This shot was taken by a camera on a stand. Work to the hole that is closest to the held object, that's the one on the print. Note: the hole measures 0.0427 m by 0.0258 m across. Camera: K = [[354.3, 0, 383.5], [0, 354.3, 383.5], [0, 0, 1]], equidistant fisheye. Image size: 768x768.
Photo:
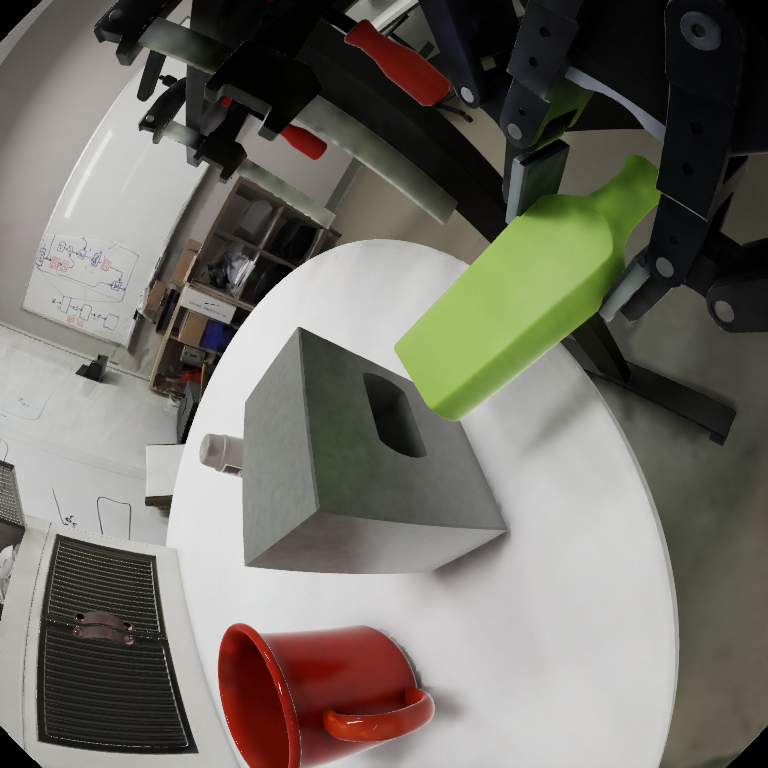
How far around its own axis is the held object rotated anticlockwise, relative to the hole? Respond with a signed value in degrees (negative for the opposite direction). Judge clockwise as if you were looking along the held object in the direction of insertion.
14
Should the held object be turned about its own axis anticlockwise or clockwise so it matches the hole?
Clockwise
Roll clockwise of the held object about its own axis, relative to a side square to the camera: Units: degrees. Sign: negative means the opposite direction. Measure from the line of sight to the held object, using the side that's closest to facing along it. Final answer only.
30
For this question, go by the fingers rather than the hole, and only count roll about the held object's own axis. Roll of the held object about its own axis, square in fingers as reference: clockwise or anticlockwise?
Clockwise
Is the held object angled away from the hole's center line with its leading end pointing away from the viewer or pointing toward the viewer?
Toward
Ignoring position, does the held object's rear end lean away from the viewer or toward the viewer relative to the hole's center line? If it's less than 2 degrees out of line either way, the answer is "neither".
Away
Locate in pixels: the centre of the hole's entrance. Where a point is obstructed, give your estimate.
(393, 413)
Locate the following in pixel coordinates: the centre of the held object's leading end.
(426, 383)
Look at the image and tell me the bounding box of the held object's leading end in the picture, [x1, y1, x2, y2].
[393, 345, 458, 423]
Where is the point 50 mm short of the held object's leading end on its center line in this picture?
(525, 293)
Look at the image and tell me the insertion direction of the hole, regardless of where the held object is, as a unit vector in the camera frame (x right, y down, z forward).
[-0.63, 0.63, 0.44]
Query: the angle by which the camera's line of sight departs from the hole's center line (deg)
62 degrees
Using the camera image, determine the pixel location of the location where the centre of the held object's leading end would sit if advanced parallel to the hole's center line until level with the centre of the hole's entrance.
(393, 413)
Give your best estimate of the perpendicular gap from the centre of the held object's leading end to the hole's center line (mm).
0.5 mm
